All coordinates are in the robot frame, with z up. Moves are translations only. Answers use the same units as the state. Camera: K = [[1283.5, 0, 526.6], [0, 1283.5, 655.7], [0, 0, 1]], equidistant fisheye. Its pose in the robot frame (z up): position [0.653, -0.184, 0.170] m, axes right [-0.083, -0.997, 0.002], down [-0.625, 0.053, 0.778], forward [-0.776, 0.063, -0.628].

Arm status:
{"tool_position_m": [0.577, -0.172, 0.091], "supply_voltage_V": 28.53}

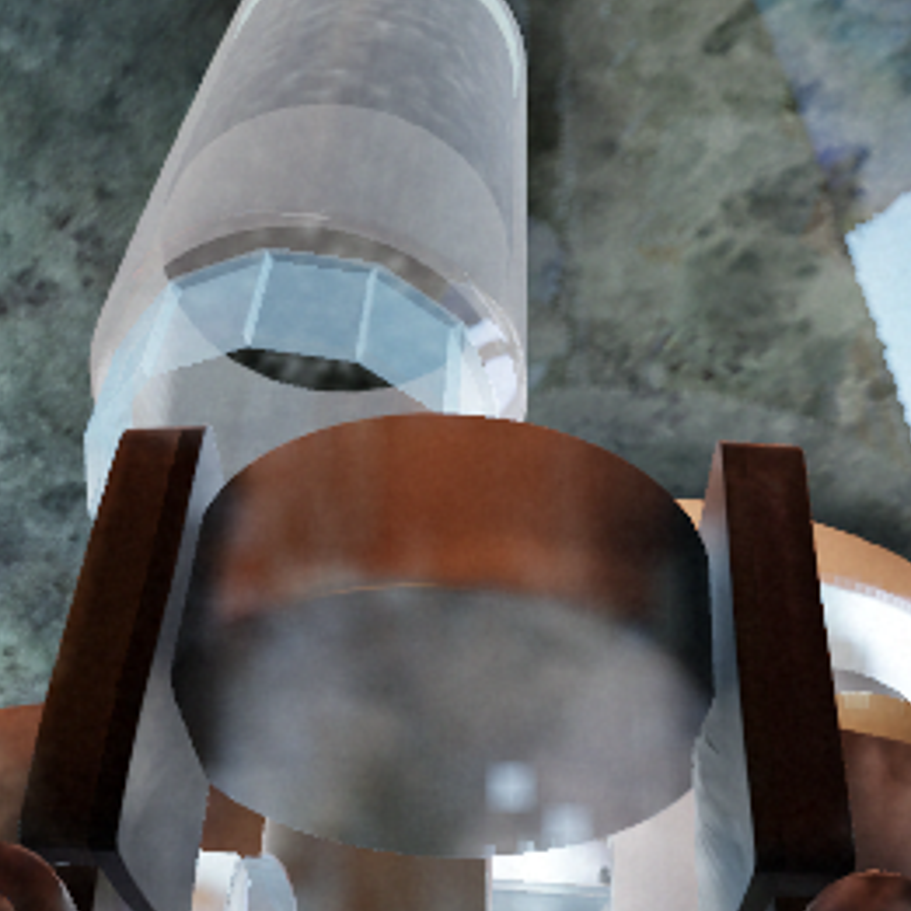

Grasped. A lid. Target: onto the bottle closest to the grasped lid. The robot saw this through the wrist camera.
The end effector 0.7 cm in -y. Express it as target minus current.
[0.000, -0.007, 0.000]
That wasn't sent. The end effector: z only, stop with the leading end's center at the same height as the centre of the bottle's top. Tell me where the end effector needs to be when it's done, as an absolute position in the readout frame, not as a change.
[0.577, -0.172, 0.082]
